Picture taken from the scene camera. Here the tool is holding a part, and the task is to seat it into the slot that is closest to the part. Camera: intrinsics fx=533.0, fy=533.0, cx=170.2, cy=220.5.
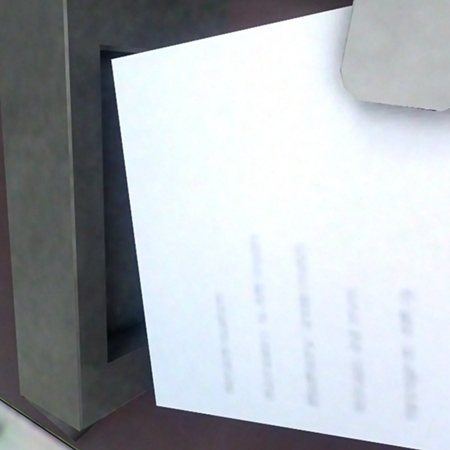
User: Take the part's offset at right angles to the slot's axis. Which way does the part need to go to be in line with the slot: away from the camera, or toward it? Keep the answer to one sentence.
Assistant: It needs to go away from the camera.
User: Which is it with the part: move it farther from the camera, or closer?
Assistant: Move it farther from the camera, 6.8 mm.
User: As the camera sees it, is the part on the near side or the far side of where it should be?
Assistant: the near side
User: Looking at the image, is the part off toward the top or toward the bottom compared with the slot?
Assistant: It's off toward the bottom of the image.
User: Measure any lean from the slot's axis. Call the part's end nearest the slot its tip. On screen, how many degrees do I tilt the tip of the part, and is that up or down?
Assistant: 12°, up
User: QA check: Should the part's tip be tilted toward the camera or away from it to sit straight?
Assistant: The tip should be tilted 9° away from the camera.
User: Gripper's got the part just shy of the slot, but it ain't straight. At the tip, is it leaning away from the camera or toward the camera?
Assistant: Toward
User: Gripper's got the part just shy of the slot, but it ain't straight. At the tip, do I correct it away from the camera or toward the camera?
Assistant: Away
